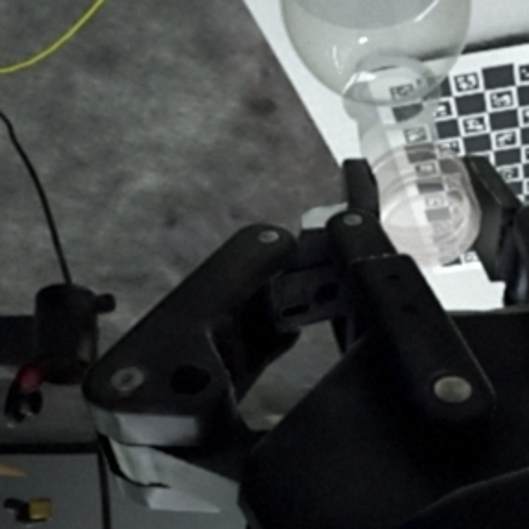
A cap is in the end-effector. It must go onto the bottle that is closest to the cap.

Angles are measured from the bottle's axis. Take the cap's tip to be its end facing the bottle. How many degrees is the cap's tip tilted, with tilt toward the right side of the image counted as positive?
-4°
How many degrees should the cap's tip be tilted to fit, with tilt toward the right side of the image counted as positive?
4°
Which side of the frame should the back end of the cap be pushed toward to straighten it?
Left
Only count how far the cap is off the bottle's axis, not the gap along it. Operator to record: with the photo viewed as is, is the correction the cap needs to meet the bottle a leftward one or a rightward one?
Leftward
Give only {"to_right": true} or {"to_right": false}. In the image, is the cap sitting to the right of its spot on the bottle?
{"to_right": true}
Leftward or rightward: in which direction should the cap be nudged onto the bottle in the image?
Leftward
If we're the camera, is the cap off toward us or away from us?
away from us
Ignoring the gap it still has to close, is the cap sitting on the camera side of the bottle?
No
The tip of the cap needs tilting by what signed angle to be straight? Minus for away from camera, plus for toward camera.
+15°
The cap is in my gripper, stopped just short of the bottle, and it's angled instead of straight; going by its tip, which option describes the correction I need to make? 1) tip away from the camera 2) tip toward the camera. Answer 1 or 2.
2
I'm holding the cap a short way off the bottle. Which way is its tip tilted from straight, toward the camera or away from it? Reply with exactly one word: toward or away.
away
